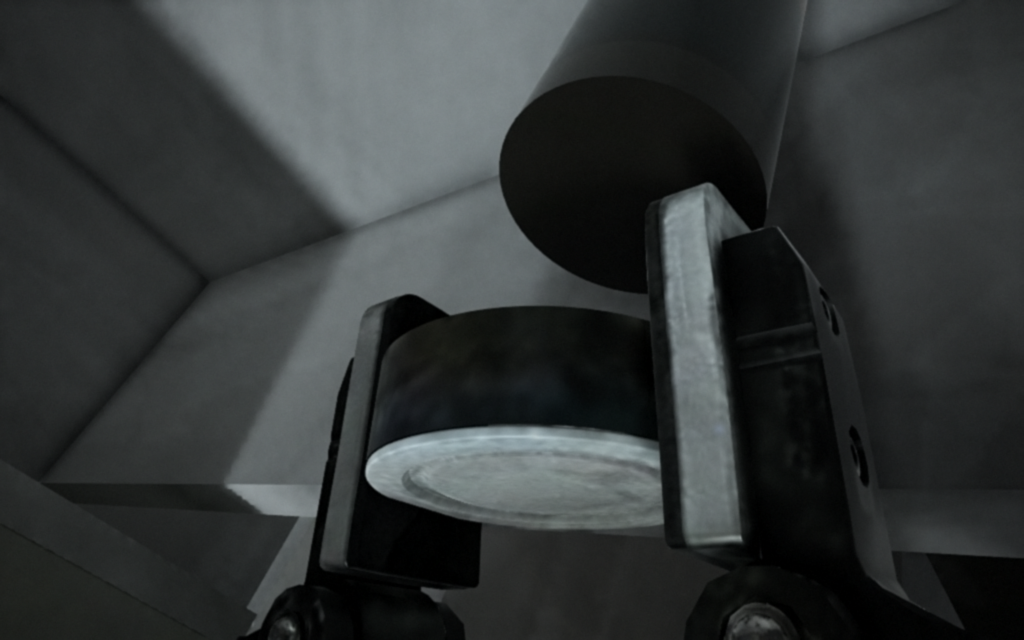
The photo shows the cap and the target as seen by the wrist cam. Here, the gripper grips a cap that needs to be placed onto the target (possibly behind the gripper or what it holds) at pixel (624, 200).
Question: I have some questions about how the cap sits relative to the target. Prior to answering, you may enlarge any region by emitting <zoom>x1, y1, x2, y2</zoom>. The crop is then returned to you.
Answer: <zoom>350, 0, 970, 620</zoom>
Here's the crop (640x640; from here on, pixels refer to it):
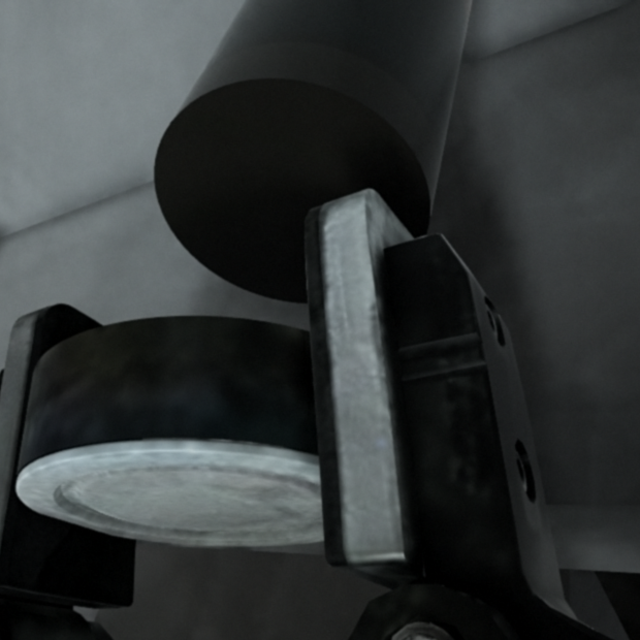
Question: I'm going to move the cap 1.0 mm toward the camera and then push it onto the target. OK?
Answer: Not yet. Tilt the cap's back end 18° left and 9° toward the camera, pivoting on its leading end. Then make that move, and push it straight on.
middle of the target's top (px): (283, 206)
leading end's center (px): (205, 398)
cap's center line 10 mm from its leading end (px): (202, 483)
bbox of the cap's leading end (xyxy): [32, 315, 385, 452]
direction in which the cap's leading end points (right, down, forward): [0.06, -0.89, 0.46]
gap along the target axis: 34.6 mm
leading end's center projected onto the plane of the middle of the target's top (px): (279, 210)
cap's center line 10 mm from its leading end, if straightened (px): (177, 471)
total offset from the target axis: 1.1 mm
